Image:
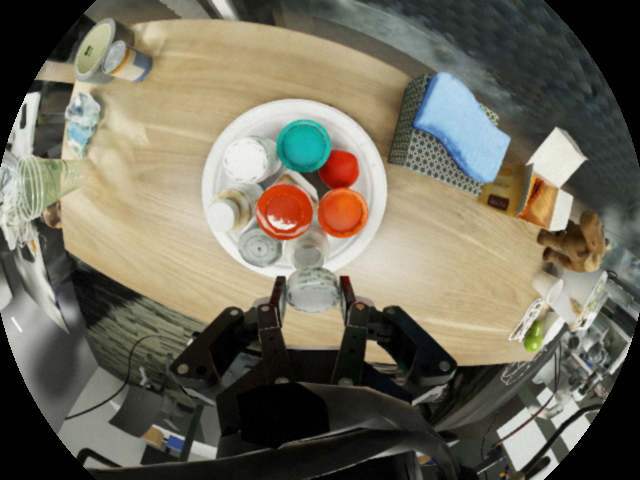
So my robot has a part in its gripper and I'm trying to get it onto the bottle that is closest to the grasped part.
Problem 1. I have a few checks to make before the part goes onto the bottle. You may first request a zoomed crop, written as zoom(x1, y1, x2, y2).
zoom(270, 210, 370, 310)
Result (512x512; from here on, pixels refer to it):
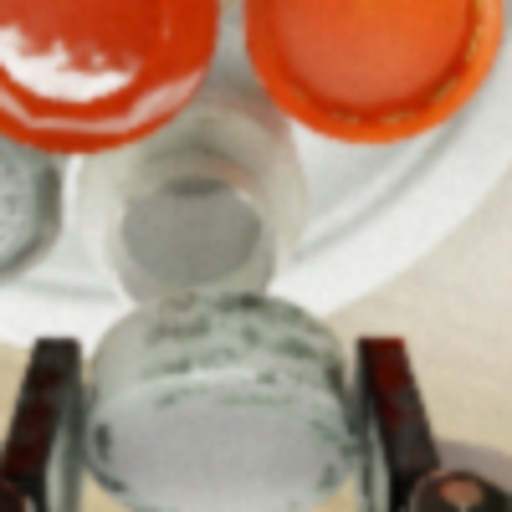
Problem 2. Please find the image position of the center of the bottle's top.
(190, 256)
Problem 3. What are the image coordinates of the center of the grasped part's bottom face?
(218, 367)
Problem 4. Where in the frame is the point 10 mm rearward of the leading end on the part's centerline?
(219, 421)
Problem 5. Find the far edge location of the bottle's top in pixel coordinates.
(192, 332)
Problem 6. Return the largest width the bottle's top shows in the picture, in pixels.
174 px
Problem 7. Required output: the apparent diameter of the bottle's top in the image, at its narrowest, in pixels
156 px
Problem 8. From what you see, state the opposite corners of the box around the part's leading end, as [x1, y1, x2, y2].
[91, 282, 345, 439]
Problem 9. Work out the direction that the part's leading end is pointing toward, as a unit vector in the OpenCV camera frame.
[-0.04, -0.65, 0.76]
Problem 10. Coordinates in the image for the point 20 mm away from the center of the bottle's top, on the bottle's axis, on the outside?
(190, 310)
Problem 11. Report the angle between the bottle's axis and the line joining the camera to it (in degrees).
26 degrees
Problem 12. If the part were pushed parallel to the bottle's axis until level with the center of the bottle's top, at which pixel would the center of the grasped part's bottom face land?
(214, 254)
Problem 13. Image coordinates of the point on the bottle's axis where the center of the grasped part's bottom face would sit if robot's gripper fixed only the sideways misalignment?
(190, 369)
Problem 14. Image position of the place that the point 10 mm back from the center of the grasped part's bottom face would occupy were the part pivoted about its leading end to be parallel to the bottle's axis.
(219, 404)
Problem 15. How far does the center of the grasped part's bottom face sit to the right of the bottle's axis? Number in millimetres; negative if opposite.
4.2
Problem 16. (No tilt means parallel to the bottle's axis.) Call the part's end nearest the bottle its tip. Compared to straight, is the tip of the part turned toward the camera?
Yes
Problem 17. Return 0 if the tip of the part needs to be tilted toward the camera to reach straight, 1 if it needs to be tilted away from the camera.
1
